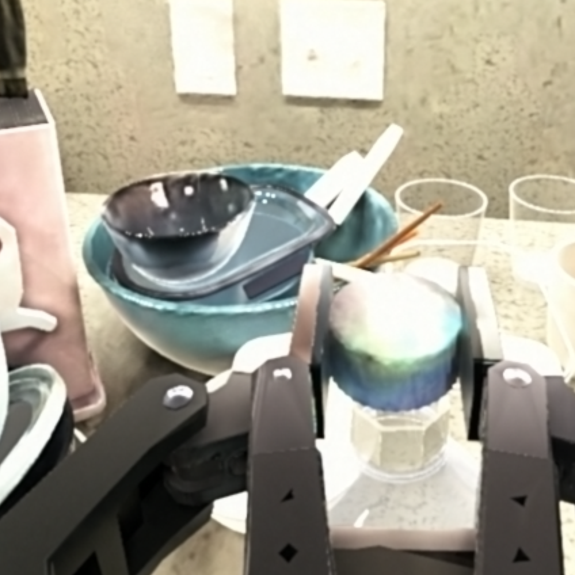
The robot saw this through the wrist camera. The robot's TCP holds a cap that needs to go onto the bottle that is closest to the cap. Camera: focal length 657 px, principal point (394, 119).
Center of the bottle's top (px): (399, 393)
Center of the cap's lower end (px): (394, 359)
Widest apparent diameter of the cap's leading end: 134 px
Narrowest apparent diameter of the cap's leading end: 98 px
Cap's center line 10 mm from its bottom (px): (395, 328)
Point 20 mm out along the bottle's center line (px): (402, 331)
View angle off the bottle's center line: 49 degrees
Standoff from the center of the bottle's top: 18 mm
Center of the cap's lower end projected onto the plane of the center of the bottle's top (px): (391, 418)
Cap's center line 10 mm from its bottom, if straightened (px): (395, 326)
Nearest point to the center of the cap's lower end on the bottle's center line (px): (402, 337)
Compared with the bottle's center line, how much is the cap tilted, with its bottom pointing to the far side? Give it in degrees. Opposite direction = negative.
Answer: 4
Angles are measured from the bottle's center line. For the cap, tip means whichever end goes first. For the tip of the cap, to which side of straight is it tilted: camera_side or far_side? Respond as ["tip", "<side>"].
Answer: ["tip", "far_side"]
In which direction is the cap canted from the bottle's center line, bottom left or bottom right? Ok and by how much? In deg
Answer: 0 degrees
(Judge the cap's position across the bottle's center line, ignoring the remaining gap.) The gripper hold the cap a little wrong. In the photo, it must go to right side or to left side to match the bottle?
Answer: Right side
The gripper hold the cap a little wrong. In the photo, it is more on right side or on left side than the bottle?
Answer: Left side
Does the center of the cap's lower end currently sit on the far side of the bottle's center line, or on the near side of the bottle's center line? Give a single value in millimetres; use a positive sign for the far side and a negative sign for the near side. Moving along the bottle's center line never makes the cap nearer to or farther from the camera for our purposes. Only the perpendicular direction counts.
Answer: -9
